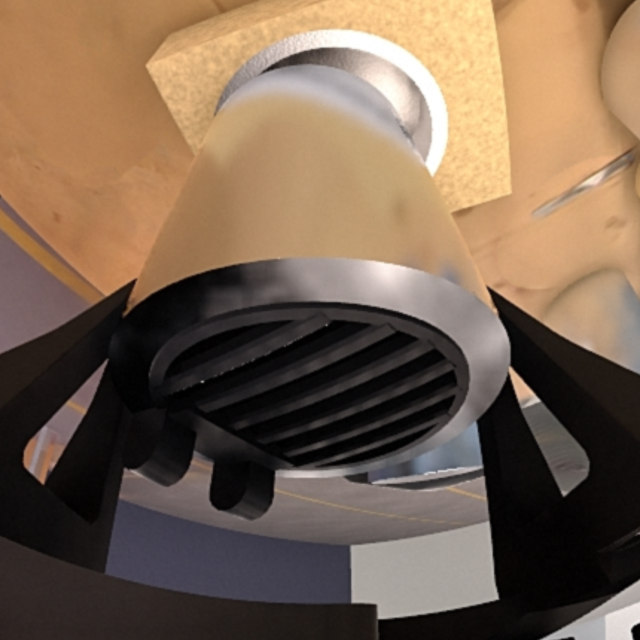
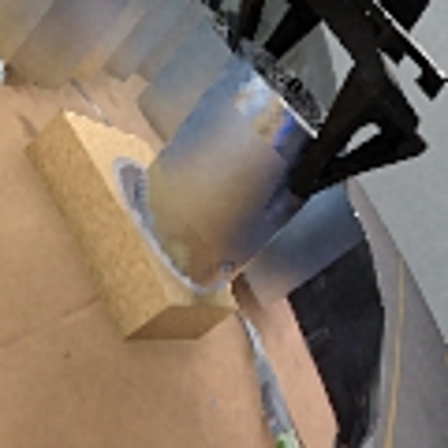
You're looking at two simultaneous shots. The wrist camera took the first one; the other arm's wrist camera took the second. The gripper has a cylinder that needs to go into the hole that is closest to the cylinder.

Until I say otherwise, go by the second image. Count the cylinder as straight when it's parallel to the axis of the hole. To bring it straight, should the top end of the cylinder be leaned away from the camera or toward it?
Lean it 7 degrees away from the camera.
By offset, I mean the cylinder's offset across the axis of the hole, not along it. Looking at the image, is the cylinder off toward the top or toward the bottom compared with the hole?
It's off toward the bottom of the image.
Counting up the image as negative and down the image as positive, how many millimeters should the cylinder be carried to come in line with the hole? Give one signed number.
-11.1 mm
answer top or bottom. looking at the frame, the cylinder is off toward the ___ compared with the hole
bottom
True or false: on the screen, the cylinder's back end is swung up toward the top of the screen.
True
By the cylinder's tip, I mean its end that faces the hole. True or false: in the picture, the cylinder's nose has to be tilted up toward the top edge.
True
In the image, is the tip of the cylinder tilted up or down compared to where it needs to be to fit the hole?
down
